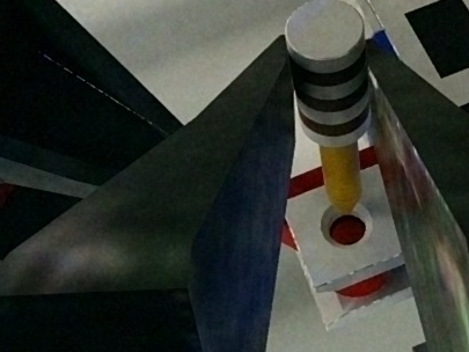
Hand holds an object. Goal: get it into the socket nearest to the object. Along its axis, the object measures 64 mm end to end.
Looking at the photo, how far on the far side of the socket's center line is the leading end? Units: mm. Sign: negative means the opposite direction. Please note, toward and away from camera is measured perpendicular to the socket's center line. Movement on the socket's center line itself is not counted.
2.6

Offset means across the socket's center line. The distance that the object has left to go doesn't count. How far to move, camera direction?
2.6 mm toward the camera.

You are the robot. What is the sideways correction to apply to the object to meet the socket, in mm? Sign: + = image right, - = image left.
-0.6 mm

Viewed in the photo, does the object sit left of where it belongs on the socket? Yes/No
No

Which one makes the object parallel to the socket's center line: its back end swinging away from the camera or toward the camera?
Toward

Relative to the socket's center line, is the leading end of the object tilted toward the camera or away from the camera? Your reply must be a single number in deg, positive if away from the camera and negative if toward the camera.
-3

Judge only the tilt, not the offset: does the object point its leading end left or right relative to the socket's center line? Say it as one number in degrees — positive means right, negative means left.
-1
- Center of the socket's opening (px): (346, 224)
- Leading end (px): (346, 208)
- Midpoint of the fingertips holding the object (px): (330, 55)
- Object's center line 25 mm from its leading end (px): (338, 146)
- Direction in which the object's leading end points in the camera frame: [0.13, 0.68, 0.72]
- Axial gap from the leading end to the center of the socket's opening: 2.6 mm
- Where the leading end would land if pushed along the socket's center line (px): (346, 213)
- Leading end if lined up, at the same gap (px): (345, 219)
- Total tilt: 3°
